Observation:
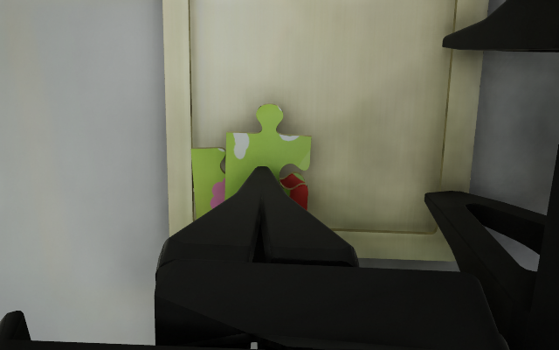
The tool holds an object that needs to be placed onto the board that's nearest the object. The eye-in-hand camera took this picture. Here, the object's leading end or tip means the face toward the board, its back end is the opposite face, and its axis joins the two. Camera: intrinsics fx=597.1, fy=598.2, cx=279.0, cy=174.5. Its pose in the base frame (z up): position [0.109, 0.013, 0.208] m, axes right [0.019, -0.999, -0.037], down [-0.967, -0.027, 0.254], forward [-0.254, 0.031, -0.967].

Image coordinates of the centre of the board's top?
(318, 107)
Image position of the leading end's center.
(267, 173)
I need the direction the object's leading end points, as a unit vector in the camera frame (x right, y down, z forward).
[0.01, -0.26, 0.97]
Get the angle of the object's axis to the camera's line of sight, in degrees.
14.9 degrees
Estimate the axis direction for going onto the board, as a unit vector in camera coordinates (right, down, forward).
[0.04, -0.25, 0.97]
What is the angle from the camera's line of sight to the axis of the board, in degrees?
8.4 degrees
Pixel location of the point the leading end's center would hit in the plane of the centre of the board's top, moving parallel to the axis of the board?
(267, 172)
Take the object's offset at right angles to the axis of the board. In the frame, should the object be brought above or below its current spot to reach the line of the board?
Above
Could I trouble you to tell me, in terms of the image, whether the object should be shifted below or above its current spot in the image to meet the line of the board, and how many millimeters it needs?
Above, 23.1 mm
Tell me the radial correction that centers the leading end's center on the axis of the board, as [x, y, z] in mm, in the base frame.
[23.4, -17.3, 0.0]
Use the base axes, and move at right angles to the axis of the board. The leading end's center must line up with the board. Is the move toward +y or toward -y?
-y
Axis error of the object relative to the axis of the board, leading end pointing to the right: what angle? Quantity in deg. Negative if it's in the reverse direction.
-1.3
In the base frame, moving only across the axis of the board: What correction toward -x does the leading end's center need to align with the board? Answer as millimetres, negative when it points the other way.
-23.4
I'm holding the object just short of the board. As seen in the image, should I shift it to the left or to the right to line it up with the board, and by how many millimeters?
To the right, 17.7 mm
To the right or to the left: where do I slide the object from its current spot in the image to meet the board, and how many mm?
To the right, 17.7 mm
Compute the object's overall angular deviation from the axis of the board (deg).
1.3 degrees
